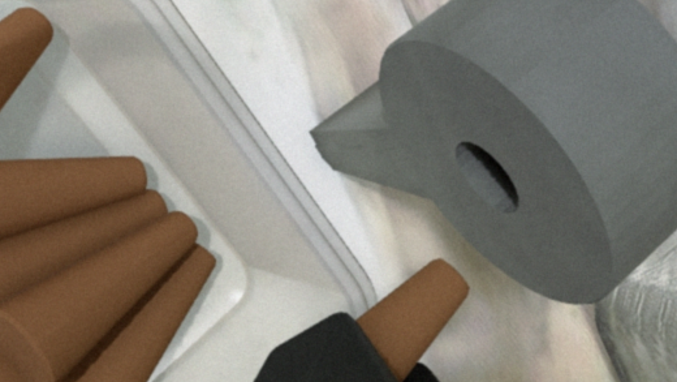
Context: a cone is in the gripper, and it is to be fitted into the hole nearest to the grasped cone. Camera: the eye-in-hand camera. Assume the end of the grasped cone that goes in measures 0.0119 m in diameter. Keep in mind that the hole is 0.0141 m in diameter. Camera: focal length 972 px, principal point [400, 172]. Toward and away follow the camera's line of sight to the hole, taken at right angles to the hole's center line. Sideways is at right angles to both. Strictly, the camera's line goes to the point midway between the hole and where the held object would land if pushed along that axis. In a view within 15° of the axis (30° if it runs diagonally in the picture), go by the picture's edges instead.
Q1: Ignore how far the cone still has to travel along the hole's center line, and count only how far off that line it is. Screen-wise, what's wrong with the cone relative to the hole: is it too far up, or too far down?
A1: It's too far down on the screen.

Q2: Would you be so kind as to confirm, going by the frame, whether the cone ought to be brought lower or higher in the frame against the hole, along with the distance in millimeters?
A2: Higher, 8.2 mm

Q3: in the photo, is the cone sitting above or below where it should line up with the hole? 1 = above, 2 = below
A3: 2

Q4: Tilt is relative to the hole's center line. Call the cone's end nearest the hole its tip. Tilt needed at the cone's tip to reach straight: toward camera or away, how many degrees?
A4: Away, 11.6°

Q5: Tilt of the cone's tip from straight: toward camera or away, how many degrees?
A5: Toward, 11.6°

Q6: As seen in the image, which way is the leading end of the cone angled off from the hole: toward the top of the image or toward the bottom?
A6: top

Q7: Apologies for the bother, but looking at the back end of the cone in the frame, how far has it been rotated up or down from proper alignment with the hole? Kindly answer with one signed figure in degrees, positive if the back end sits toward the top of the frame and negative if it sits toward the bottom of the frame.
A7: -4.7°
